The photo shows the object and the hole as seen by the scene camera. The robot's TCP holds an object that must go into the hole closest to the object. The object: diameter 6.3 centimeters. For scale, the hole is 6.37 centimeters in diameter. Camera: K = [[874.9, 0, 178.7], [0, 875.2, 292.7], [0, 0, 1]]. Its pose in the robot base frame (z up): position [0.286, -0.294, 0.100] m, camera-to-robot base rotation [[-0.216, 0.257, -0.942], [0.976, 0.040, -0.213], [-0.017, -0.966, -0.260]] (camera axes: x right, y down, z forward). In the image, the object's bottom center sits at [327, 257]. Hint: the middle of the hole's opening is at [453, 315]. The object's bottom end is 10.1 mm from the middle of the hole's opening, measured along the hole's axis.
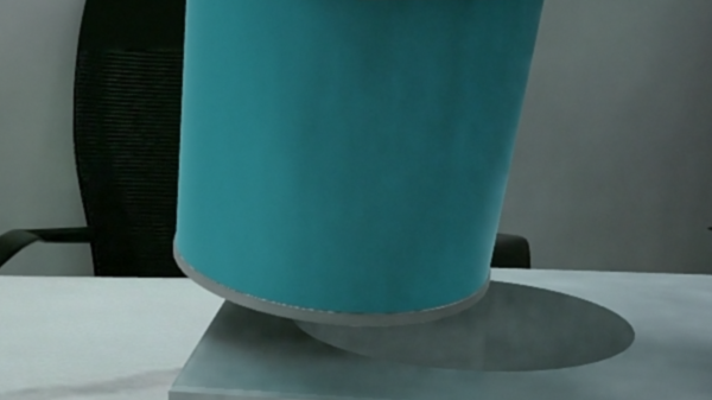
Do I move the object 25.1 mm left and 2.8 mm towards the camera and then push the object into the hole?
Not yet. That move goes the wrong way. Swing the object's upper end 5° left and 8° away from the camera, pivoting on its bottom. Move the object 25.1 mm right and 2.8 mm towards the camera. Then guide it straight in.
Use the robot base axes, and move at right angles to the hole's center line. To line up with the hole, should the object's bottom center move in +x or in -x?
+x
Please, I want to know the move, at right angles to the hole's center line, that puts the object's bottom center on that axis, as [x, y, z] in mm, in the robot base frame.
[3.4, 25.1, 0.0]
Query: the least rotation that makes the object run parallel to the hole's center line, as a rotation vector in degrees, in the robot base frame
[5, -8, 0]
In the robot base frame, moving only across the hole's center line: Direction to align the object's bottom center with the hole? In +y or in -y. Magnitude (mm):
25.1 mm +y
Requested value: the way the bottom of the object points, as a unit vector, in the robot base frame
[-0.14, -0.09, -0.99]
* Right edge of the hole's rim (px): [630, 324]
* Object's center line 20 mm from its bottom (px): [339, 162]
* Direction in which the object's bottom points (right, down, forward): [-0.04, 0.91, 0.41]
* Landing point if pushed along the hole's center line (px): [326, 305]
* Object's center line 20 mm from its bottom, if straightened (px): [330, 159]
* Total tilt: 10°
